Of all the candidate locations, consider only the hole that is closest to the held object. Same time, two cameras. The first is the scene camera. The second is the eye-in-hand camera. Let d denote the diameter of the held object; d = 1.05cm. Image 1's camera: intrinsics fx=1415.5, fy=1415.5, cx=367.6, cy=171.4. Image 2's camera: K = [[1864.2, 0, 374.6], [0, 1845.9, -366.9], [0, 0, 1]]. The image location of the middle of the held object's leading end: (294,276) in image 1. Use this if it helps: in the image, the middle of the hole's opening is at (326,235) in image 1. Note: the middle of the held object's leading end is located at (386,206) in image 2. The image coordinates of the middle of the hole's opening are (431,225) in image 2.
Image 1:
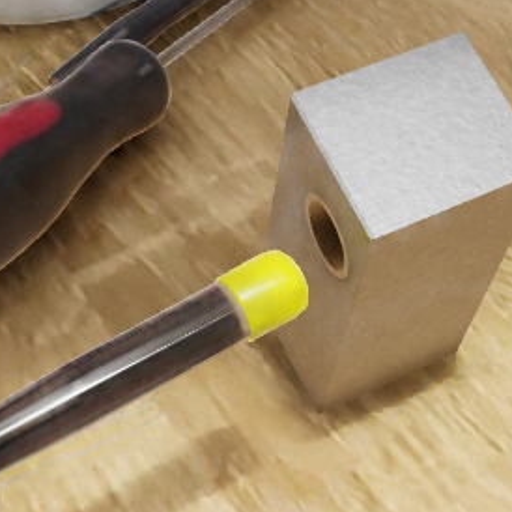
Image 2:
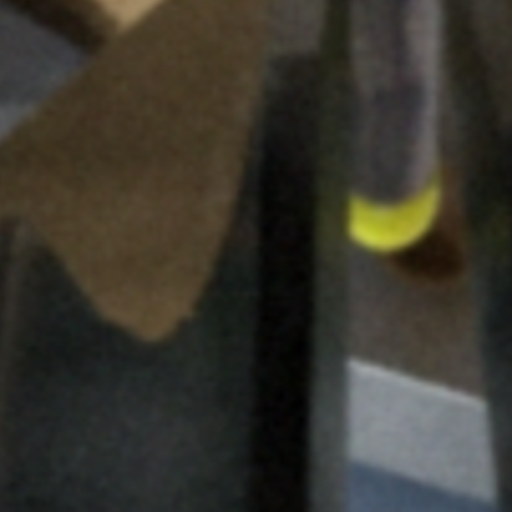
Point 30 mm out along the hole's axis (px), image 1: (141,310)
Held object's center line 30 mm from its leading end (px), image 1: (113,375)
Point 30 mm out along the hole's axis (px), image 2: (478,101)
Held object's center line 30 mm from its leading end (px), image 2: (385,73)
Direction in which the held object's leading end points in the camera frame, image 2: [0.01, 0.64, 0.77]
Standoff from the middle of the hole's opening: 8.3 mm
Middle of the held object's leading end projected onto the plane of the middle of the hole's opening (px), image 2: (376,237)
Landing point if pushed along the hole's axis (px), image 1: (344,255)
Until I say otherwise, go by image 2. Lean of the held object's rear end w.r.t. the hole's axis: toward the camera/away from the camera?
Toward
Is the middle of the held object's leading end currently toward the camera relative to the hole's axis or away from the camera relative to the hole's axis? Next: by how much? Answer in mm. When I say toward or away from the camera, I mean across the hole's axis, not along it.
Toward, 3.4 mm
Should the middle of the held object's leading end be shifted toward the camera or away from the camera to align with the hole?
Away
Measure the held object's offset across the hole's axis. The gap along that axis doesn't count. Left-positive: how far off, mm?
5.1 mm
